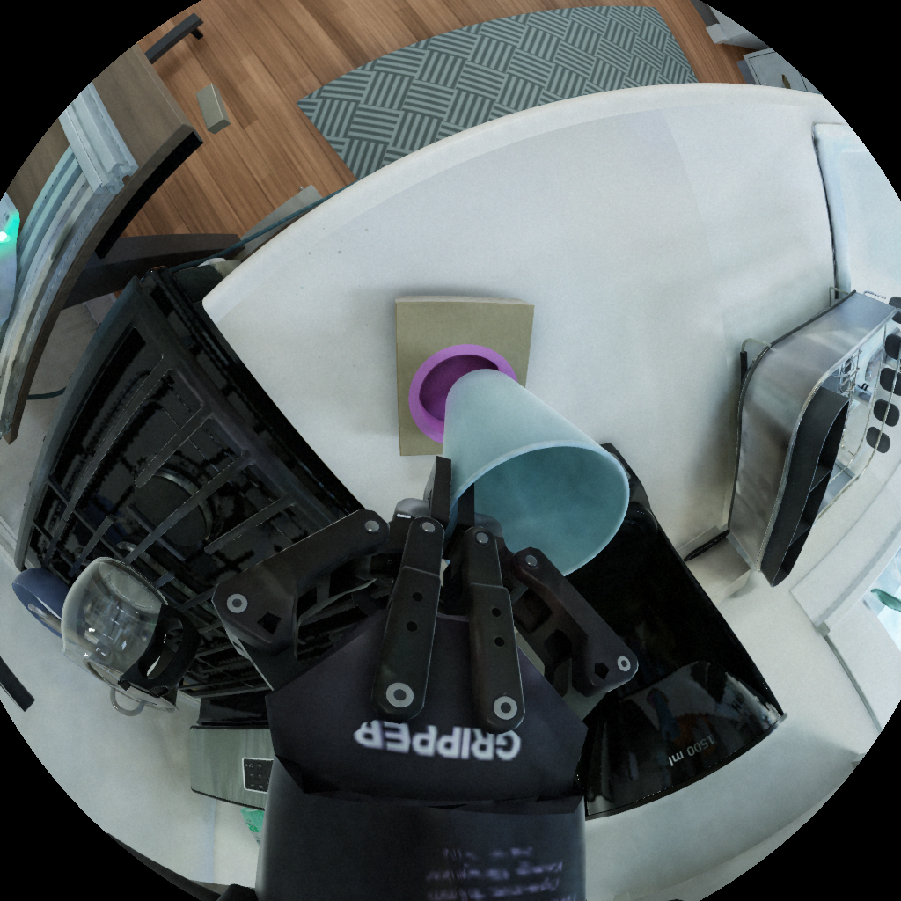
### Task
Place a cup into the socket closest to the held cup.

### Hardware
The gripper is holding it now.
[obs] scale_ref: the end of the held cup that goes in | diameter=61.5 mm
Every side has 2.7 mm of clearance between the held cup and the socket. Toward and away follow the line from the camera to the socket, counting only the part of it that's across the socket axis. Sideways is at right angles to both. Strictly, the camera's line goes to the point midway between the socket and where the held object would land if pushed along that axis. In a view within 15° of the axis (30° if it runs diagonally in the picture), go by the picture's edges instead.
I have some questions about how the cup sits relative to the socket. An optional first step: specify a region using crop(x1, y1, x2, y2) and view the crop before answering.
crop(350, 320, 660, 630)
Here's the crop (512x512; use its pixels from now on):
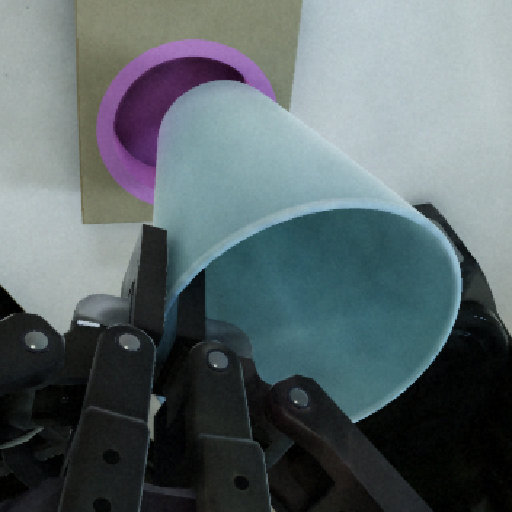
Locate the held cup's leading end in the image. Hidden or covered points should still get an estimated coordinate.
(219, 137)
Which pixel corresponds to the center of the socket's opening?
(189, 129)
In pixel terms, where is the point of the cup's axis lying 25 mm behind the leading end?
(231, 163)
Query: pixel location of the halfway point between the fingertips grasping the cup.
(161, 262)
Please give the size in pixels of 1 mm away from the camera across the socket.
2.0
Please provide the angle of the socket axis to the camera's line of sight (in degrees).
25.5
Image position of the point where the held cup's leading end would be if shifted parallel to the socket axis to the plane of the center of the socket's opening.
(218, 135)
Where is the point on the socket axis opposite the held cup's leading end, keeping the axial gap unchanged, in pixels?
(190, 131)
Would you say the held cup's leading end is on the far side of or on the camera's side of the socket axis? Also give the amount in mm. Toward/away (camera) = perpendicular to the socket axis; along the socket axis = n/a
8.9 mm to the far side
